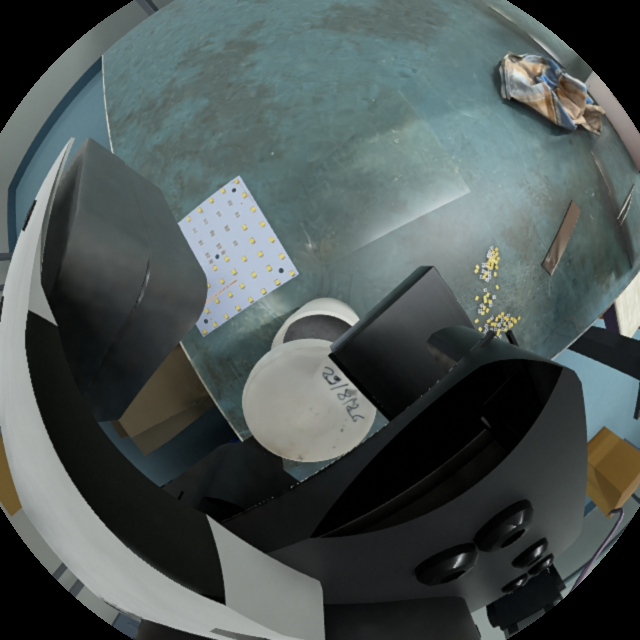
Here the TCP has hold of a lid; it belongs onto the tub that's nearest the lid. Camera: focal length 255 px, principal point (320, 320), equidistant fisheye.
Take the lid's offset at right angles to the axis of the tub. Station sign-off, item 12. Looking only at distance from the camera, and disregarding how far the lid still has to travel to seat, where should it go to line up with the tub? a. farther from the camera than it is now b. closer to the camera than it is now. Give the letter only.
b
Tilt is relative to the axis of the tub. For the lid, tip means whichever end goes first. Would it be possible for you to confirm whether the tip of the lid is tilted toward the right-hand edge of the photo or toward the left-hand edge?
It is tilted toward the left-hand edge.
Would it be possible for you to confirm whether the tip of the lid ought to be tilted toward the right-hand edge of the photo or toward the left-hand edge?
It ought to be tilted toward the right-hand edge.
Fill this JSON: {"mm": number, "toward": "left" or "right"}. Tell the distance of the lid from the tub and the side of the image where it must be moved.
{"mm": 1.1, "toward": "right"}
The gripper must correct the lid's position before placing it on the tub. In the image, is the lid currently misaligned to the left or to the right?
To the left
